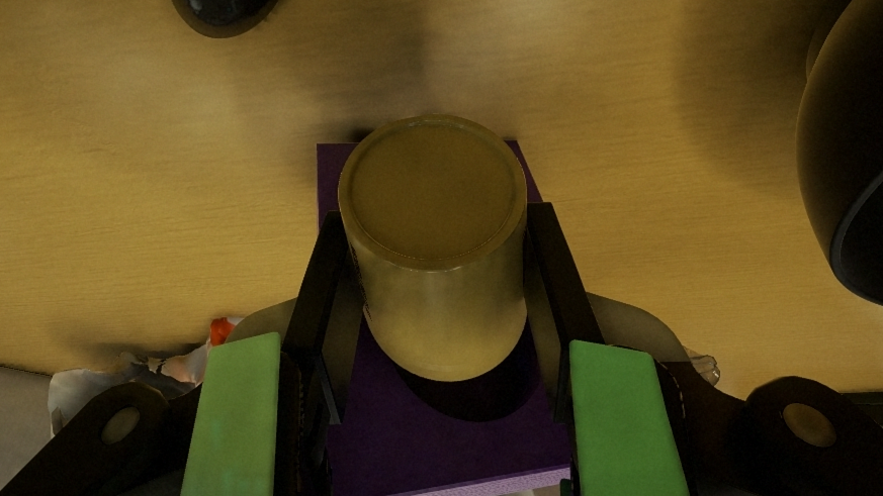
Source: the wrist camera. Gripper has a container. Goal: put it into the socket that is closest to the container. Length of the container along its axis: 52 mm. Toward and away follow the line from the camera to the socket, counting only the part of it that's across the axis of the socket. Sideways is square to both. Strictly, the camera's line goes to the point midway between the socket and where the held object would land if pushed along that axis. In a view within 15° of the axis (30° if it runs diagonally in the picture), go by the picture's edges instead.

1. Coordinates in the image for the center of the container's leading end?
(443, 289)

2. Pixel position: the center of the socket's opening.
(464, 323)

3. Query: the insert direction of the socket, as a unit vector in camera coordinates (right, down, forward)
[-0.14, 0.69, 0.71]

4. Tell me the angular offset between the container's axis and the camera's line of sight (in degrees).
24

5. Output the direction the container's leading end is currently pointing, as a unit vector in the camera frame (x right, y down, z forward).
[0.12, 0.68, 0.73]

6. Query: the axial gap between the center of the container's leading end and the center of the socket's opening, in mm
12.1

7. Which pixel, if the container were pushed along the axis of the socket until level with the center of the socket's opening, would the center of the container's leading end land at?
(435, 307)

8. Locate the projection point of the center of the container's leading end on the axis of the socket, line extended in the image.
(474, 305)

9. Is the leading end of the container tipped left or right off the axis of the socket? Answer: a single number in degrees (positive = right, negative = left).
12

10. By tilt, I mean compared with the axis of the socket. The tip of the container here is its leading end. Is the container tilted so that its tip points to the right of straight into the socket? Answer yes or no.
yes

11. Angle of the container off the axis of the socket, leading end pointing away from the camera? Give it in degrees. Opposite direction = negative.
8

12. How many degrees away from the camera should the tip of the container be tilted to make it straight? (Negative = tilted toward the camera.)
-8°

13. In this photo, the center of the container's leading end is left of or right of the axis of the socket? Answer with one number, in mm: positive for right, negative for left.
-9.4

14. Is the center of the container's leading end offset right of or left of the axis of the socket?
Left

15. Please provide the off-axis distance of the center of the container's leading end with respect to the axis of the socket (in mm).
9.4

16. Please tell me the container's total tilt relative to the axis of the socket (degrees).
15
